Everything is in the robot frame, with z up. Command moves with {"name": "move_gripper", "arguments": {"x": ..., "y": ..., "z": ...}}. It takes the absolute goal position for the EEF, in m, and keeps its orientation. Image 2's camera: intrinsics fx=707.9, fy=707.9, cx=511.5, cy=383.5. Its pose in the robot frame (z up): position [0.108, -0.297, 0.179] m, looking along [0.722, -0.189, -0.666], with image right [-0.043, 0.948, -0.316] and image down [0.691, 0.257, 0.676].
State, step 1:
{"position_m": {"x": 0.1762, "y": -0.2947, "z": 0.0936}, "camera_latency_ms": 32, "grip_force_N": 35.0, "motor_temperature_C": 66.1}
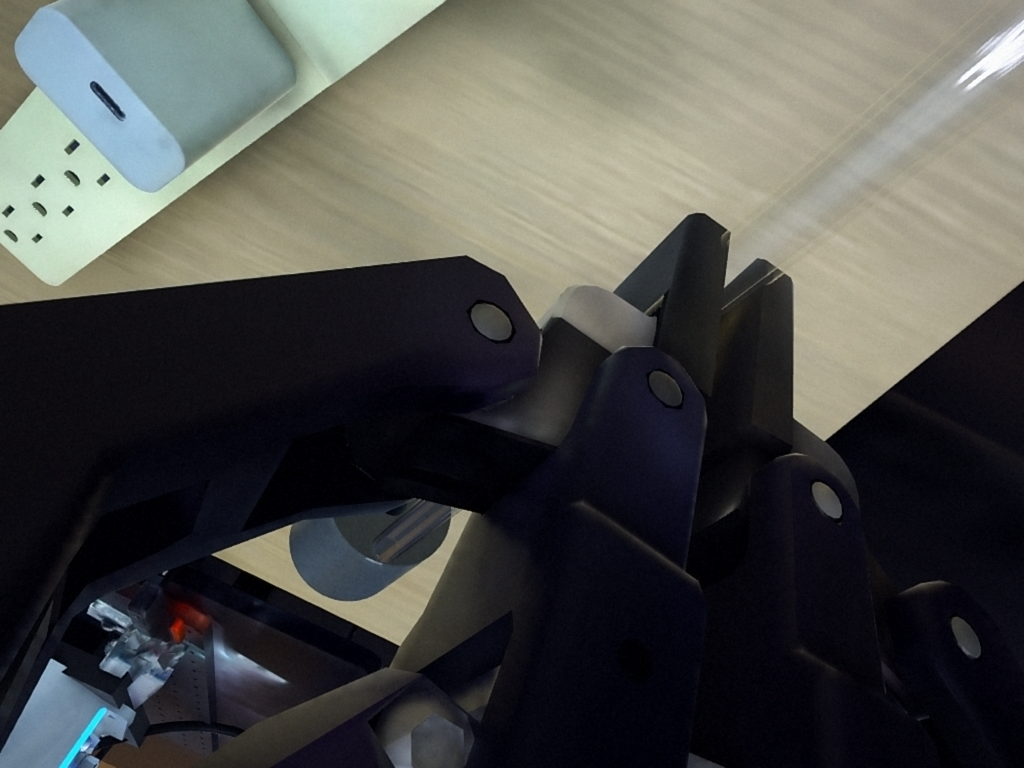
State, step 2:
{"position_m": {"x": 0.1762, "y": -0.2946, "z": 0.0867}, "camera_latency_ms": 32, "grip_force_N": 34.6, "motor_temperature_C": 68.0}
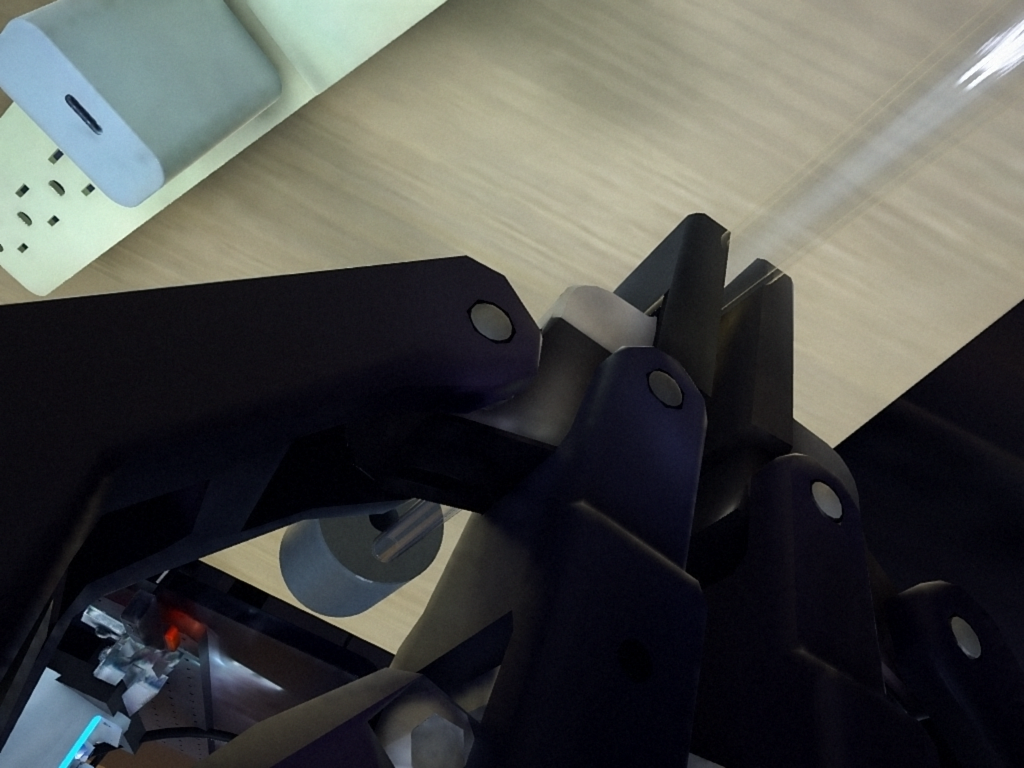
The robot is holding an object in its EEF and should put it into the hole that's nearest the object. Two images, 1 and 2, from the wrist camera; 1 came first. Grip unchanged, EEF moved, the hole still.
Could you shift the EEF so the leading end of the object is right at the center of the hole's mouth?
{"name": "move_gripper", "arguments": {"x": 0.1758, "y": -0.3002, "z": 0.0760}}
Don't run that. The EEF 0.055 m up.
{"name": "move_gripper", "arguments": {"x": 0.1762, "y": -0.2946, "z": 0.1417}}
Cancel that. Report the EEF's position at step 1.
{"x": 0.1762, "y": -0.2947, "z": 0.0936}
